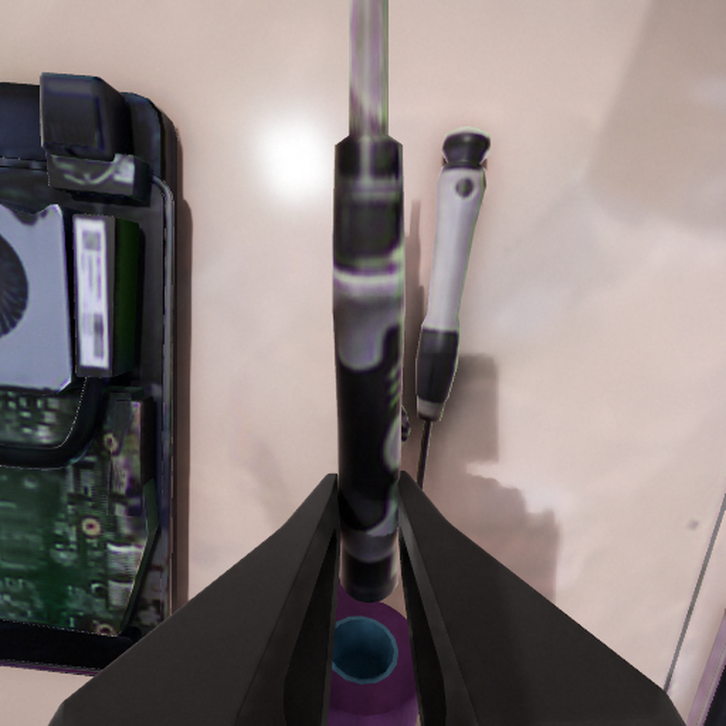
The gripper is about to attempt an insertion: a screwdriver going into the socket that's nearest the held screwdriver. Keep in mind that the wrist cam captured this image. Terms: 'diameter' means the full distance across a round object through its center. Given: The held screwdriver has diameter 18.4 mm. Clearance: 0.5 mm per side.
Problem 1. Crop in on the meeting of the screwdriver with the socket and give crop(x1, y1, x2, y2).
crop(160, 286, 600, 726)
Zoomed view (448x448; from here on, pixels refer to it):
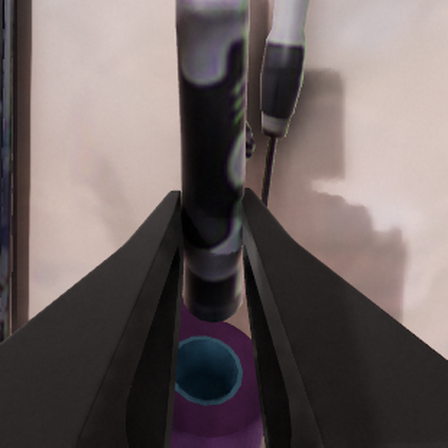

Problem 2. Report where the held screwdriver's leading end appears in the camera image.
x=213, y=295

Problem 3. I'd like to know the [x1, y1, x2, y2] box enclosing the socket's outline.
[171, 339, 237, 400]

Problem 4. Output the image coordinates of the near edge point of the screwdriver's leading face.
x=209, y=325

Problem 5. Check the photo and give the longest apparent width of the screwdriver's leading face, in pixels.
60 px

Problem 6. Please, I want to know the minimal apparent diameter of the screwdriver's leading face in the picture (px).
56 px

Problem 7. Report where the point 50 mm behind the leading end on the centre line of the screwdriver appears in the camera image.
x=212, y=166

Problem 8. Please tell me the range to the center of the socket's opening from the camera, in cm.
14.4 cm

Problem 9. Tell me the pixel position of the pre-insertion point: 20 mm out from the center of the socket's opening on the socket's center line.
x=212, y=308

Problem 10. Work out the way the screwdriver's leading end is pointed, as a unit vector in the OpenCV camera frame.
[0.01, 0.89, 0.45]

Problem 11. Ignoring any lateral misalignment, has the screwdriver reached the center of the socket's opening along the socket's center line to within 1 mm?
No

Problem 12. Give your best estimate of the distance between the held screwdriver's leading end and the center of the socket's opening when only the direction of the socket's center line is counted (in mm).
17 mm

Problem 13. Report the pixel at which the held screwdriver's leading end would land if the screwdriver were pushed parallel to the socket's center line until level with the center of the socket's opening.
x=206, y=342

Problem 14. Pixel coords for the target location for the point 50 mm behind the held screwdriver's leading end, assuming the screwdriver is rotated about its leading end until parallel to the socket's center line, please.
x=234, y=141

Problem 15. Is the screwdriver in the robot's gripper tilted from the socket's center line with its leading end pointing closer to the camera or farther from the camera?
Farther

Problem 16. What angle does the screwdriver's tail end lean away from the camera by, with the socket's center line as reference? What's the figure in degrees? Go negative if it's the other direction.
-17

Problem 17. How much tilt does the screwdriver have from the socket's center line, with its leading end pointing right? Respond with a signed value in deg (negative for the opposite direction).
5

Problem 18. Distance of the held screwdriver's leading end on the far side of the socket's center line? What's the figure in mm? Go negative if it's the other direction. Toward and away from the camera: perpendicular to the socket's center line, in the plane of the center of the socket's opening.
9
